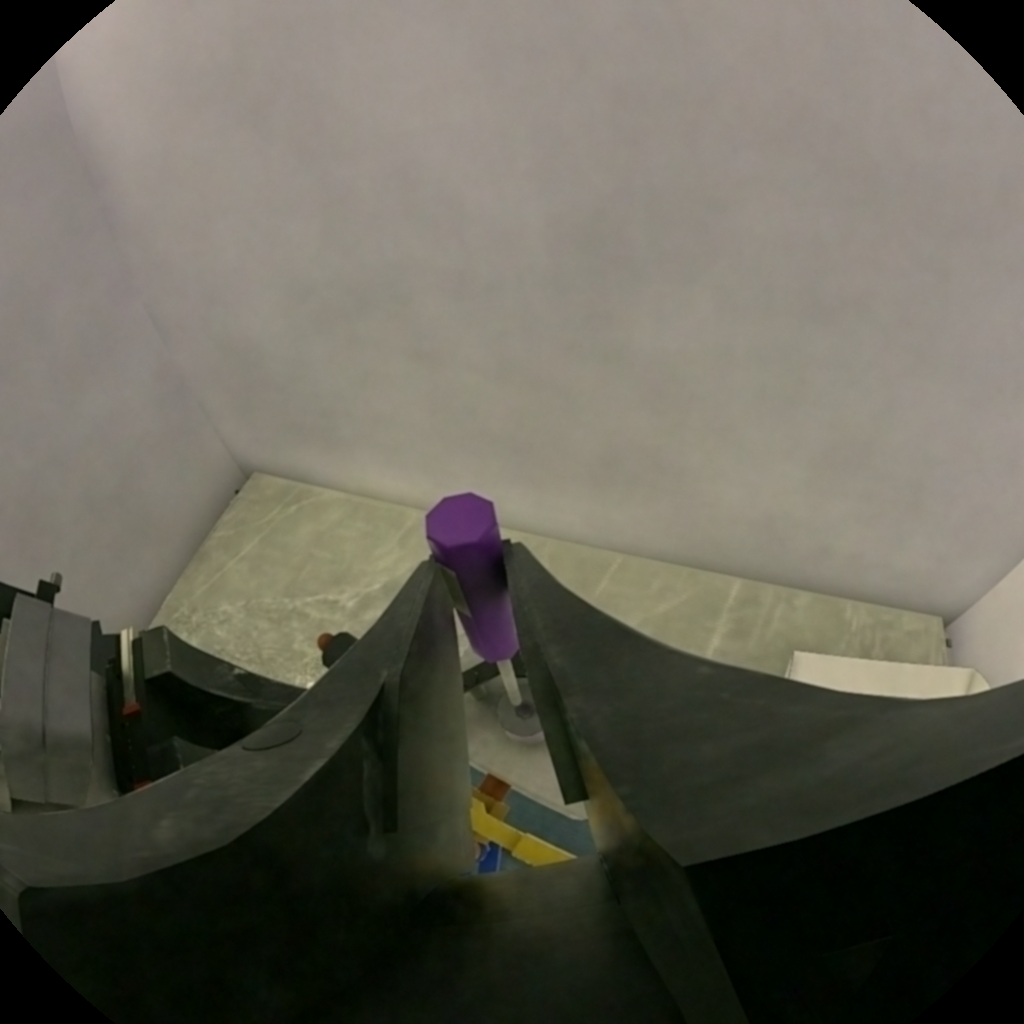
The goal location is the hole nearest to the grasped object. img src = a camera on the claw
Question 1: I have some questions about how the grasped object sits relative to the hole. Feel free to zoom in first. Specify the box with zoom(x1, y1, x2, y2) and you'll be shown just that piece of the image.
zoom(480, 650, 580, 750)
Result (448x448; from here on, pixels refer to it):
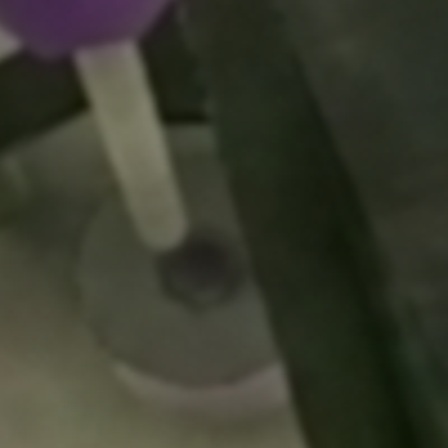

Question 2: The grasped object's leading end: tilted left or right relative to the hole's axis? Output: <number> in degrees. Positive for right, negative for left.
+0.5

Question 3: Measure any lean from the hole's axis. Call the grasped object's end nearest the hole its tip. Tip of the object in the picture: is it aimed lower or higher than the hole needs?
lower

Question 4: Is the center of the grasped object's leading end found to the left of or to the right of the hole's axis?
Left
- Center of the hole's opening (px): [200, 267]
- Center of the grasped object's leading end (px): [165, 237]
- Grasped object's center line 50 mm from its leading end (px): [107, 58]
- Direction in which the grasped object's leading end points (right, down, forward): [0.11, 0.67, 0.73]
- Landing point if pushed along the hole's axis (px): [172, 256]
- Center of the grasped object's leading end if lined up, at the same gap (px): [194, 249]
